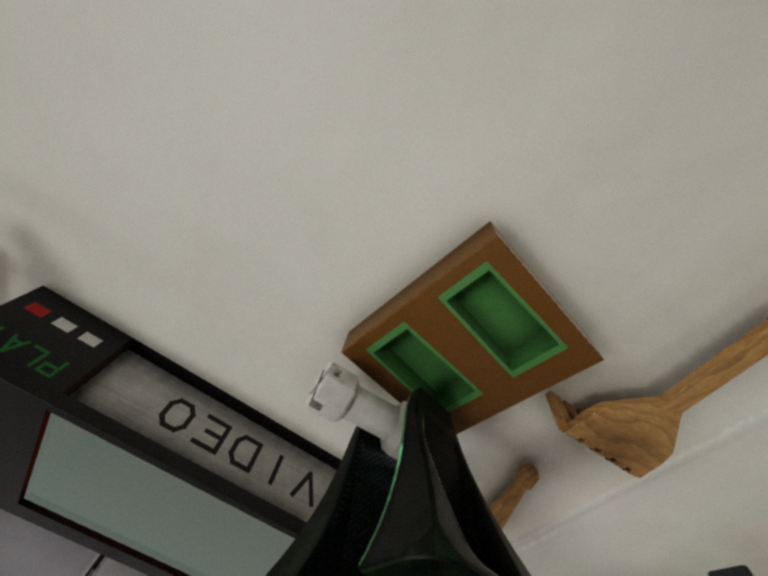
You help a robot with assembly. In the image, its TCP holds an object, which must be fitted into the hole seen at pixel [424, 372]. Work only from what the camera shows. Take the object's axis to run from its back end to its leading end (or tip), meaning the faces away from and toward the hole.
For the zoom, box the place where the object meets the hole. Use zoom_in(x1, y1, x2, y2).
zoom_in(230, 240, 520, 530)
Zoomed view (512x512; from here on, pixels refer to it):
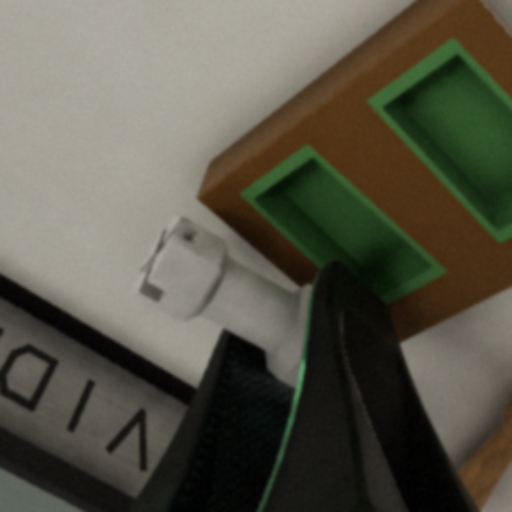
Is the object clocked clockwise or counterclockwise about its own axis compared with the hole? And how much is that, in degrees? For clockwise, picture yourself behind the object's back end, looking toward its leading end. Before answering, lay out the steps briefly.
Across its leading end, its midline runs from (168, 221) to (320, 306)
Matched to the hole, that would run from (180, 209) to (307, 315)
So it's rolled about 13° counterclockwise
Answer: Counterclockwise, 13°
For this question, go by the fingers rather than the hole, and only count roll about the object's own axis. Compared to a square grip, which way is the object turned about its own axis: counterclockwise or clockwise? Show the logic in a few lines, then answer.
Across its leading end, its midline runs from (168, 221) to (320, 306)
Square in the fingers, that would run from (182, 208) to (305, 316)
So it's rolled about 15° counterclockwise
Answer: Counterclockwise
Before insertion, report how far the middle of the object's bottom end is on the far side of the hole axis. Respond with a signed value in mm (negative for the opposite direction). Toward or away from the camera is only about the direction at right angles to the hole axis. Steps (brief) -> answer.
Leading end at (246, 264), hole at (342, 234)
Gap along the axis ≈ 12.5 mm
Pushed straight in, it lands at (254, 230)
Its miss has a component of 9.9 px away from the camera
Scale that way ≈ 2.88 px/mm
Offset = 9.9 / 2.88 = 3.4 mm
Answer: 3.4
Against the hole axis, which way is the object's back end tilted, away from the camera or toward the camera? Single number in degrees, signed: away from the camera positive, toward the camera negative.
0
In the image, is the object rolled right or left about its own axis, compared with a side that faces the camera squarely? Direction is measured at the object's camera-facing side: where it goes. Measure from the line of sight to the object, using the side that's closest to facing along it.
Right
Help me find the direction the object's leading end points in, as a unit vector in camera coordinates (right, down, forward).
[0.12, -0.48, 0.87]
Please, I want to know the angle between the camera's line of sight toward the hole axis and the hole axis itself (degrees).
42°
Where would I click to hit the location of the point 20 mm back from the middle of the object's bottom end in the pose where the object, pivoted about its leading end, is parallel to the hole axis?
(231, 330)
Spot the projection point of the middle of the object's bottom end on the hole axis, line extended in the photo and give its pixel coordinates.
(341, 269)
